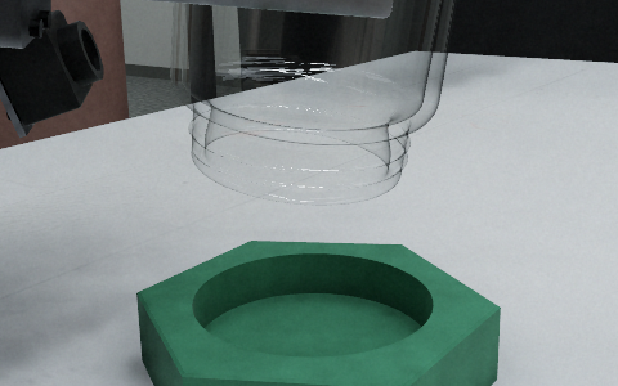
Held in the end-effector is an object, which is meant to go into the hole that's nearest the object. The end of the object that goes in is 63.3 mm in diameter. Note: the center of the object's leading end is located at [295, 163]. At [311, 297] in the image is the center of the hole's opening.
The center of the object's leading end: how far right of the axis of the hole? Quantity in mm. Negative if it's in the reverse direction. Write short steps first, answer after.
Bottom at [295, 163], hole at [311, 297]
Gap along the axis ≈ 31.2 mm
Pushed straight in, it lands at [297, 263]
Its miss has a component of 12.7 px left
Scale that way ≈ 3.49 px/mm
Offset = 12.7 / 3.49 = 3.6 mm
So: -3.6
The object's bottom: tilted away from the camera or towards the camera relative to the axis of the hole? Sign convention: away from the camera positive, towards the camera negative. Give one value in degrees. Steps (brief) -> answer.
If it were straight, the object would be seen about 75° from end-on
It's seen about 69° from end-on
Its rear end leans 75 - 69 = 6° towards the camera, so its bottom points away from the camera
So: 6
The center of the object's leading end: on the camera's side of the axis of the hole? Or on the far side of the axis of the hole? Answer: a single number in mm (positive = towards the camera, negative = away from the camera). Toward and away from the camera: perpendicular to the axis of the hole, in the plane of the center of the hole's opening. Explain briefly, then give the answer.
Bottom at [295, 163], hole at [311, 297]
Gap along the axis ≈ 31.2 mm
Pushed straight in, it lands at [297, 263]
Its miss has a component of 34.7 px away from the camera
Scale that way ≈ 1.41 px/mm
Offset = 34.7 / 1.41 = 24.6 mm
So: -24.6
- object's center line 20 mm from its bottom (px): [302, 98]
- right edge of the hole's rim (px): [431, 296]
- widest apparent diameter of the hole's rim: 241 px
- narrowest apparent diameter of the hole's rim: 103 px
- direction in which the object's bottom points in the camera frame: [-0.09, 0.93, 0.36]
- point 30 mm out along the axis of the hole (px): [309, 192]
